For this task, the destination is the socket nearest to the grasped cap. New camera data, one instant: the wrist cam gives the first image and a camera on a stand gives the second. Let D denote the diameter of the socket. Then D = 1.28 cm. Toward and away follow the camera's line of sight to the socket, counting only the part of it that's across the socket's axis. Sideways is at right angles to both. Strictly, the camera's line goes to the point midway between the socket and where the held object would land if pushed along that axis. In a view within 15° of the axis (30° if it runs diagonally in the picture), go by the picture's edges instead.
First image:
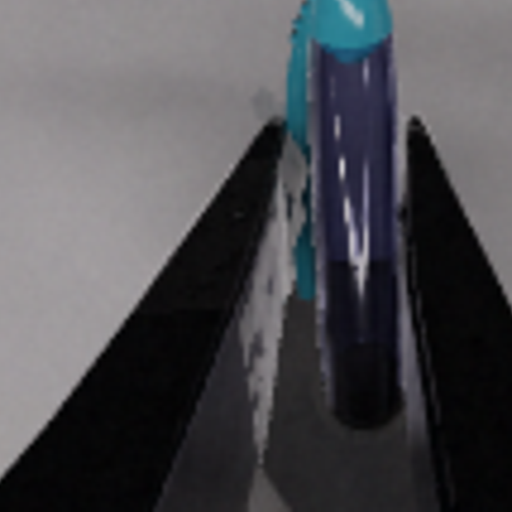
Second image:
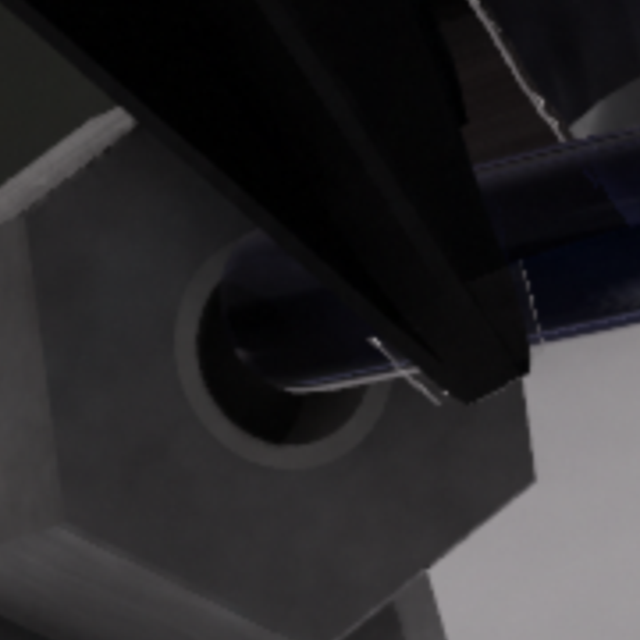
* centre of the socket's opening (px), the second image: [285, 350]
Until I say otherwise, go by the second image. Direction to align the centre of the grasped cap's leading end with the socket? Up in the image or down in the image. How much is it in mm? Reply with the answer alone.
down, 3 mm
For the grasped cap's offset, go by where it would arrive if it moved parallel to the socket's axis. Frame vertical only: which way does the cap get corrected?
Toward the bottom
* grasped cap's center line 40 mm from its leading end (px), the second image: [603, 233]
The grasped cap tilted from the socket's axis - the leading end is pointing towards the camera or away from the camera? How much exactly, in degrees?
towards, 1.3°
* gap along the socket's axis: 4 mm
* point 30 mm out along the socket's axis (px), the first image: [365, 223]
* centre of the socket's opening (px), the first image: [366, 383]
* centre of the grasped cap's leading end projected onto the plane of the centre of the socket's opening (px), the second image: [274, 312]
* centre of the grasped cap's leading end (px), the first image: [363, 381]
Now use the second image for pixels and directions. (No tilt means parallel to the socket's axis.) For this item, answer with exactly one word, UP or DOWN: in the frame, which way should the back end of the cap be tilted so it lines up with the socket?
UP
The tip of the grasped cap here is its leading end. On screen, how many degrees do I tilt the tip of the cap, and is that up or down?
3.6°, down
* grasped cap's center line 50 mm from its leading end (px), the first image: [353, 70]
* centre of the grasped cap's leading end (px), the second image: [299, 303]
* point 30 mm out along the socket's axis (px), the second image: [484, 277]
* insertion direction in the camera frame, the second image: [-0.46, 0.09, 0.88]
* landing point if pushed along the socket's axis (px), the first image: [363, 401]
